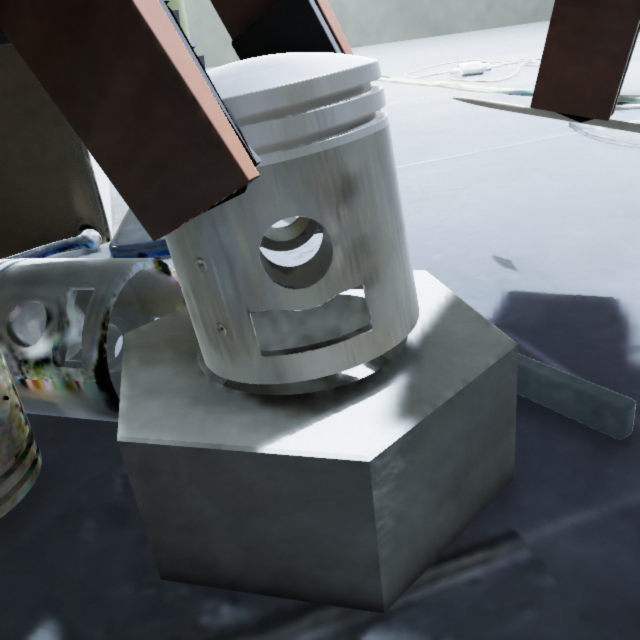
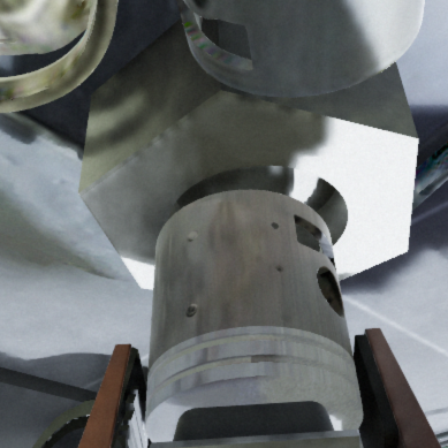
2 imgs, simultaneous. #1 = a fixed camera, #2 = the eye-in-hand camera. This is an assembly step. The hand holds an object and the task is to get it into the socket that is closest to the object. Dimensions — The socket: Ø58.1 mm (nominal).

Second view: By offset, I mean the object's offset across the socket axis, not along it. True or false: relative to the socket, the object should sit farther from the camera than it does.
False

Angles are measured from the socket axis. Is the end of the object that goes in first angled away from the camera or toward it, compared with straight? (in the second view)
away

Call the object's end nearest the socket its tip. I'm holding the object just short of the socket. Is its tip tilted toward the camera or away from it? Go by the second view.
Away from the camera.

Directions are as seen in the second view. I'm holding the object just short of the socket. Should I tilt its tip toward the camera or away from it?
Toward the camera.

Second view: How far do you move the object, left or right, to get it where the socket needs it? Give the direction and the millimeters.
5 mm right
